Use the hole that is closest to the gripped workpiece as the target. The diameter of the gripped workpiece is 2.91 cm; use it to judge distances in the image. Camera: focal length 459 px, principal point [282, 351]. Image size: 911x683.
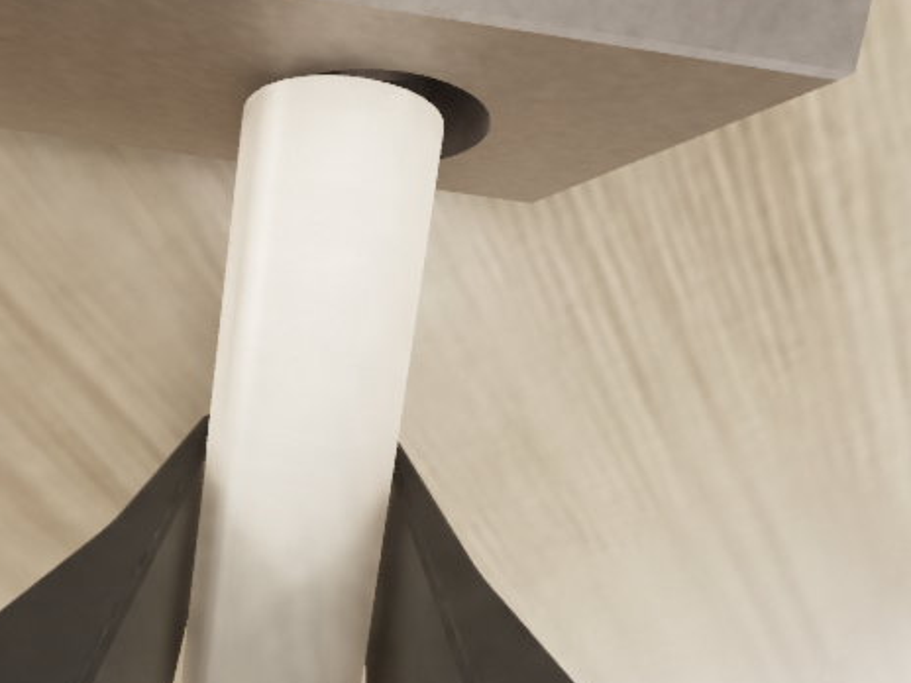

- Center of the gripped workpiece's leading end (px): [341, 125]
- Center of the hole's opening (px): [373, 127]
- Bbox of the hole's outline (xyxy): [265, 68, 490, 164]
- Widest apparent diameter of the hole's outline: 225 px
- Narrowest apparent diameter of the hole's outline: 94 px
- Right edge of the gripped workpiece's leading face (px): [441, 133]
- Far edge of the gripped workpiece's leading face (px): [339, 158]
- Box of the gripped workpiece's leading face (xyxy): [243, 74, 444, 159]
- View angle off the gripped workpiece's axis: 68°
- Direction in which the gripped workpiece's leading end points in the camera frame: [0.12, -0.99, -0.09]
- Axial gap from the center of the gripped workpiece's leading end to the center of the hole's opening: 0.9 mm
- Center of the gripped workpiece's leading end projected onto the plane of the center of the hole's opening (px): [342, 119]
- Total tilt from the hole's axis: 0°
